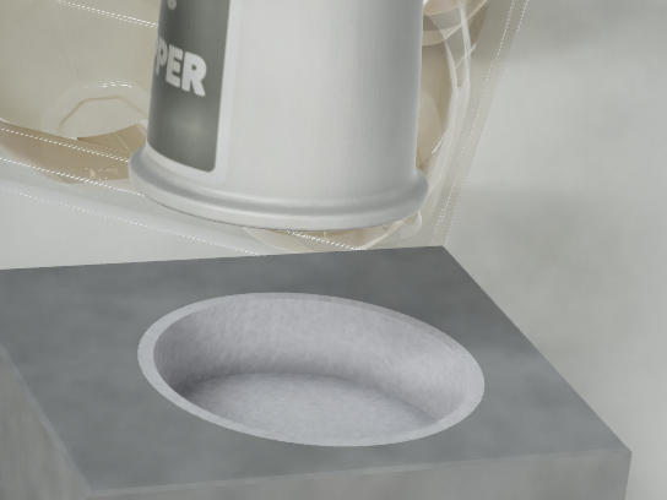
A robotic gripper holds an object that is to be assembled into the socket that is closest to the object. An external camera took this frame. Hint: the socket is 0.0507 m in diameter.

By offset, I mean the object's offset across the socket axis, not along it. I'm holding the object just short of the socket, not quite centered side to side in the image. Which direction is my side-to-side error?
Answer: Leftward.
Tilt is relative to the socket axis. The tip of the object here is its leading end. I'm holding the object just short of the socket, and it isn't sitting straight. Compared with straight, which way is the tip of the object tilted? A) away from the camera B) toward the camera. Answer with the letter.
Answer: B
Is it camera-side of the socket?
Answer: Yes.
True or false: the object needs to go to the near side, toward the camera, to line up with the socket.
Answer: False
